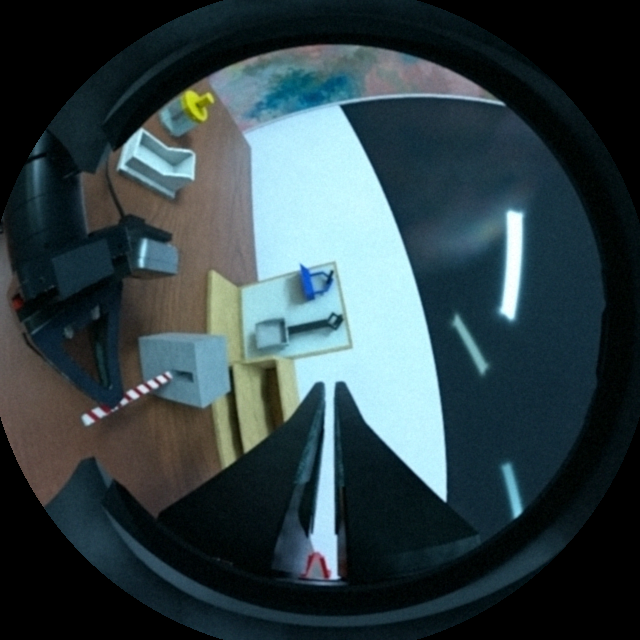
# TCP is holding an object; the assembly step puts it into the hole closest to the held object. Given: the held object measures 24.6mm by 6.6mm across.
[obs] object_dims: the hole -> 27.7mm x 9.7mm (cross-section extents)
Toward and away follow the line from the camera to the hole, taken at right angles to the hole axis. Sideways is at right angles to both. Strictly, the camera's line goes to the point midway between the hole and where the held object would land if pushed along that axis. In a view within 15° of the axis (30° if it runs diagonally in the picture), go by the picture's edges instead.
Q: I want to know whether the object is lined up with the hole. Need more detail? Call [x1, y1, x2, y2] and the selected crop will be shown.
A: [100, 320, 230, 450]
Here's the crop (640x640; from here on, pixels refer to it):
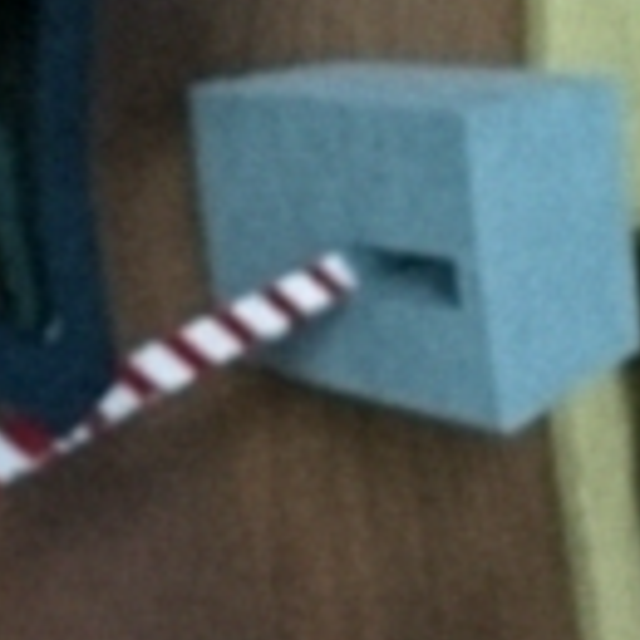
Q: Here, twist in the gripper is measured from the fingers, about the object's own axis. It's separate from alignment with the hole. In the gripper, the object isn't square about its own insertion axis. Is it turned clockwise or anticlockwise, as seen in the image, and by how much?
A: anticlockwise, 27.6°
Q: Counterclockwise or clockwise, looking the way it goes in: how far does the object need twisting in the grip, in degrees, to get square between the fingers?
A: clockwise, 27.6 degrees
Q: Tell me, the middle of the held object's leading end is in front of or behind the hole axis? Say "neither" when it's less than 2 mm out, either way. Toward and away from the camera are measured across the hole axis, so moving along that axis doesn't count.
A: Behind
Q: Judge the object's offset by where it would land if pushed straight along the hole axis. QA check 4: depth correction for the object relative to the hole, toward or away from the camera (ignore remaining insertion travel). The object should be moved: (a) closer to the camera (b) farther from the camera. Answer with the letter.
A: a
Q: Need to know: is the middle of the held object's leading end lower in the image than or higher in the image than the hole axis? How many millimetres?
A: 4 mm higher
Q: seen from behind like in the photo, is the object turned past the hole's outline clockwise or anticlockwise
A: anticlockwise
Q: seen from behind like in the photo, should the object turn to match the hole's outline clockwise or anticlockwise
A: clockwise
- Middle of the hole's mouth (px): (403, 276)
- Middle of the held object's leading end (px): (342, 277)
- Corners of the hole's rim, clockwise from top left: (350, 241), (455, 259), (462, 312), (357, 291)
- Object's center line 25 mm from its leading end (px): (249, 326)
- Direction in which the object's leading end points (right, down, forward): [0.16, -0.16, 0.97]
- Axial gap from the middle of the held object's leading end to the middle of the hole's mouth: 3 mm
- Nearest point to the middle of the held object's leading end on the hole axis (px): (393, 280)
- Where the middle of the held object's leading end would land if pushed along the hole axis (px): (353, 273)
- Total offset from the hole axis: 14 mm
